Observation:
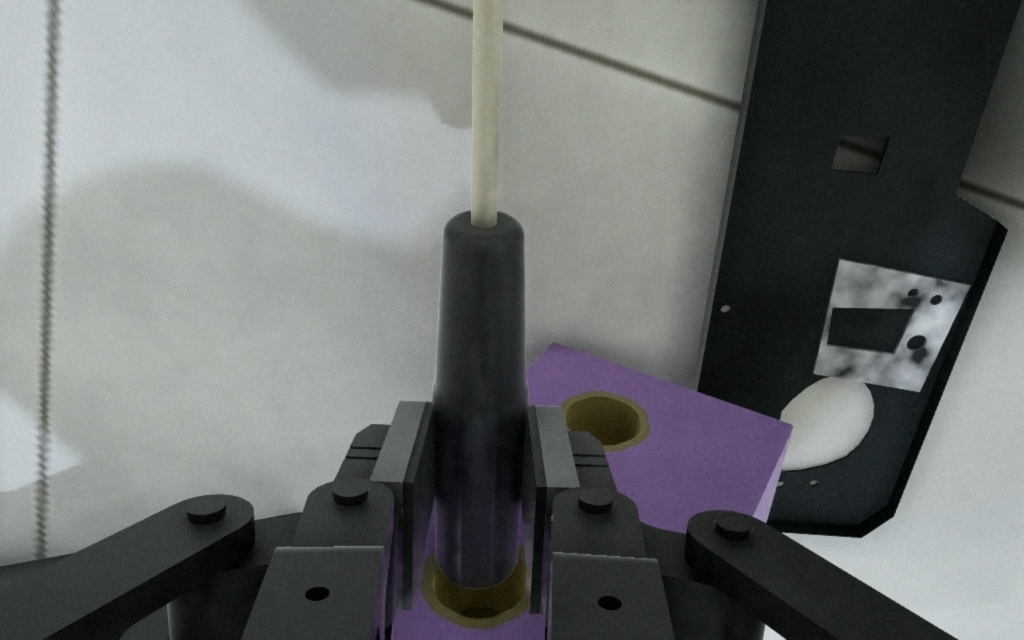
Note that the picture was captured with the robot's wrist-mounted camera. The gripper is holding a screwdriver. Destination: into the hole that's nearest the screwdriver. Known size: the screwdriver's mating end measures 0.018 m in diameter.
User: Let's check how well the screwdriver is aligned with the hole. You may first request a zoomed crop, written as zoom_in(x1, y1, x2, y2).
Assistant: zoom_in(260, 210, 690, 640)
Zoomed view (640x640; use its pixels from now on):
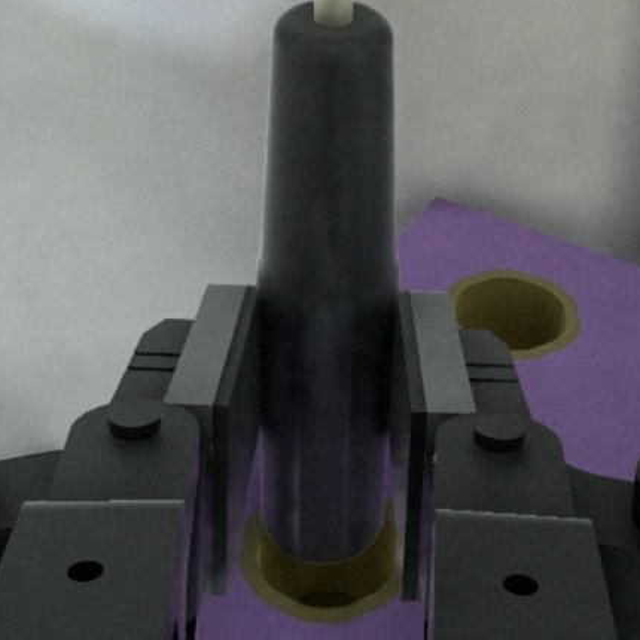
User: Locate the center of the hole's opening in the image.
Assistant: (327, 547)
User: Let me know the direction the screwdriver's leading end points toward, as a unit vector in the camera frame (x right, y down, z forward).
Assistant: [-0.04, 0.84, 0.54]
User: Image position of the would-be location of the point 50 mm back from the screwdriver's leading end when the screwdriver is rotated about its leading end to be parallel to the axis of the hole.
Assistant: (325, 251)
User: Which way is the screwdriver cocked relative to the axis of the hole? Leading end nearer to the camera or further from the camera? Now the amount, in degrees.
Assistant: 0 degrees
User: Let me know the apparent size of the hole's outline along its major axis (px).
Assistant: 142 px
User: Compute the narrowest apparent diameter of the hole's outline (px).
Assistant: 115 px
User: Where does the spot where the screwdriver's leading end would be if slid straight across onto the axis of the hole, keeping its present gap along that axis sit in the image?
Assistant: (327, 543)
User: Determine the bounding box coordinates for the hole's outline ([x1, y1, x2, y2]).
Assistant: [256, 492, 397, 607]
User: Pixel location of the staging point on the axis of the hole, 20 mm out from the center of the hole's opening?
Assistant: (328, 448)
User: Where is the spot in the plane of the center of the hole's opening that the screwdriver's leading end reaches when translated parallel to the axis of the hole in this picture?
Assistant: (322, 529)
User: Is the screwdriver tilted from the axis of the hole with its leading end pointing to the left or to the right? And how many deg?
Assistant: 0 degrees
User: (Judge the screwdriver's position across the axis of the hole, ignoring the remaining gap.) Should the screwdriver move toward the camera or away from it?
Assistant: toward
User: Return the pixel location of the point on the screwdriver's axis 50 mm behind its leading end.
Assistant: (328, 252)
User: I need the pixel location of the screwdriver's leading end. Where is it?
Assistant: (322, 525)
